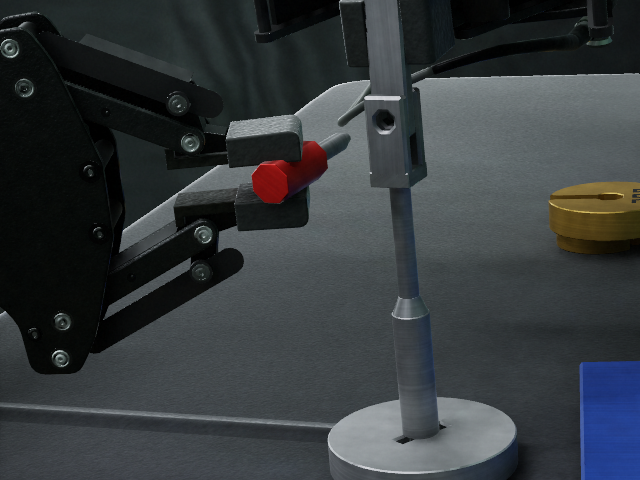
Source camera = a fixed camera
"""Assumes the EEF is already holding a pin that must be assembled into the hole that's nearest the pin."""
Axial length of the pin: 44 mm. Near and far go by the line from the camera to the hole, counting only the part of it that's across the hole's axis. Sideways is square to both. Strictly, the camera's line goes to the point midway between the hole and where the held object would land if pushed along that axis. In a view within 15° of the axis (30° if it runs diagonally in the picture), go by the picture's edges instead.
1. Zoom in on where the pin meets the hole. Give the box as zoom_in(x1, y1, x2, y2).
zoom_in(280, 80, 420, 220)
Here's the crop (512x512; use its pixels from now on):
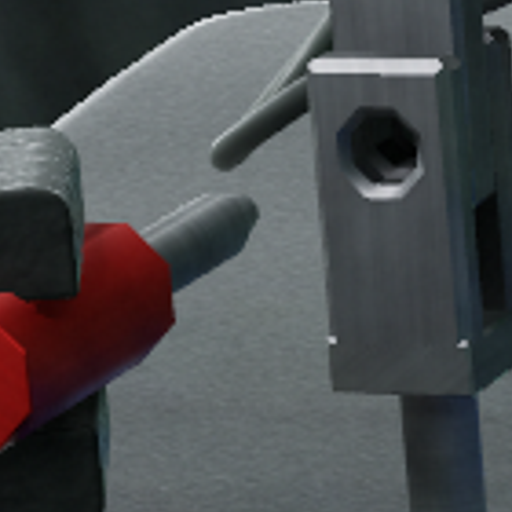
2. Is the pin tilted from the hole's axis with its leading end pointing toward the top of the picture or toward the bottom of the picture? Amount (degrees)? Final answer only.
1 degree up
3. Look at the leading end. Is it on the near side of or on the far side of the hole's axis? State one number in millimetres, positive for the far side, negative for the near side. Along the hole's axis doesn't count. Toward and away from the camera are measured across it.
3
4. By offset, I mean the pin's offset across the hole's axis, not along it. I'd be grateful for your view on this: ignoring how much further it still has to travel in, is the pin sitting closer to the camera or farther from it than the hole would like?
farther
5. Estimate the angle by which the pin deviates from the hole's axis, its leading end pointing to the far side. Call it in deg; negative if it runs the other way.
1
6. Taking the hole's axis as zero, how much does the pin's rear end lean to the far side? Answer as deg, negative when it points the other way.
-1
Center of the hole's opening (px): (380, 152)
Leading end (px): (243, 210)
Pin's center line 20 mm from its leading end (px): (121, 284)
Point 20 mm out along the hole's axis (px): (262, 219)
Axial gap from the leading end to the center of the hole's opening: 17 mm
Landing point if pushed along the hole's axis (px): (342, 155)
